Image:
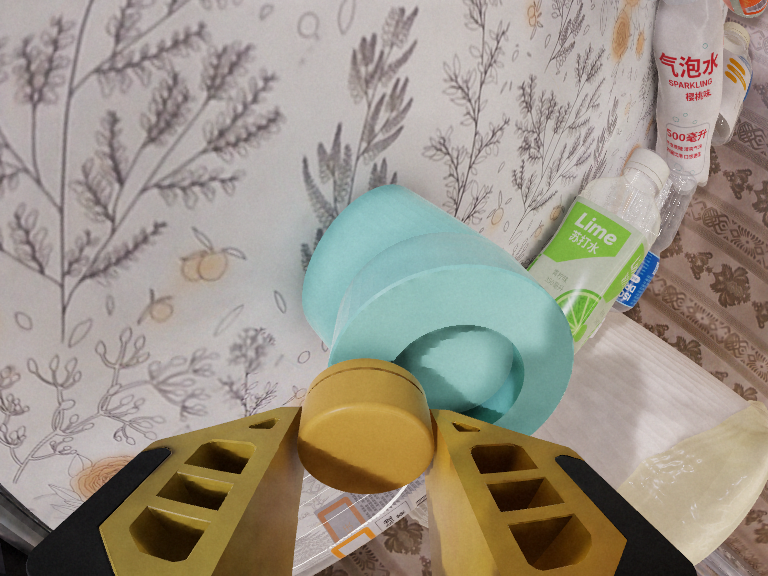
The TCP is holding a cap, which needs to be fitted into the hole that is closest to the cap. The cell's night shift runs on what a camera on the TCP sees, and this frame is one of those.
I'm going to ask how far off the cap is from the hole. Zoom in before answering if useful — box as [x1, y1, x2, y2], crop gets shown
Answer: [110, 110, 550, 550]
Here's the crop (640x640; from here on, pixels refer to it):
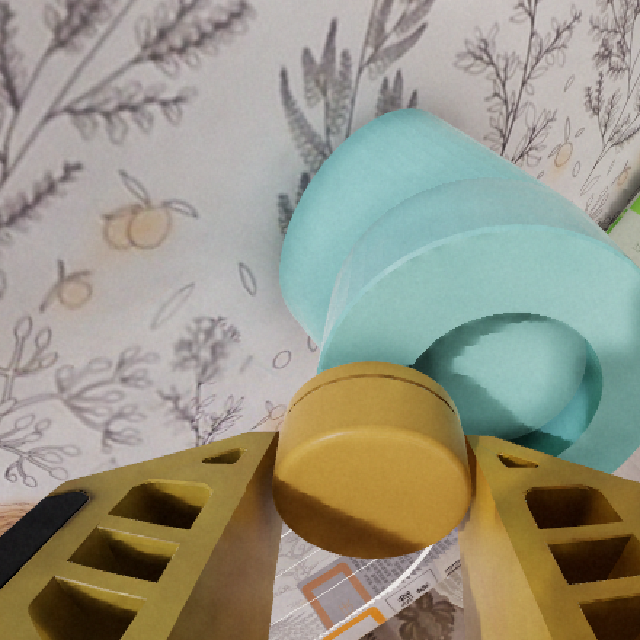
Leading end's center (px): (371, 432)
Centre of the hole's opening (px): (503, 403)
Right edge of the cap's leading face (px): (460, 421)
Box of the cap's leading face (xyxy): [283, 360, 460, 491]
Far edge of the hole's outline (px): (506, 475)
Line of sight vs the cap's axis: 41°
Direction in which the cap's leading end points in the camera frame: [-0.04, -0.40, 0.92]
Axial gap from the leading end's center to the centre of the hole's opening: 3.1 mm
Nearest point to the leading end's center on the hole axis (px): (506, 414)
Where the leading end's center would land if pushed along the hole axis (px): (372, 421)
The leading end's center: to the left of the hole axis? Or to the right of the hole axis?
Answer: Left
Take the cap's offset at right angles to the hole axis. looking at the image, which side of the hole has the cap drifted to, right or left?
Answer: left
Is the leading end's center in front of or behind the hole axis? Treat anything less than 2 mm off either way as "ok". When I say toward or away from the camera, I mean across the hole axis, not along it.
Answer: ok
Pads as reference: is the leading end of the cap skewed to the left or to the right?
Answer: Left
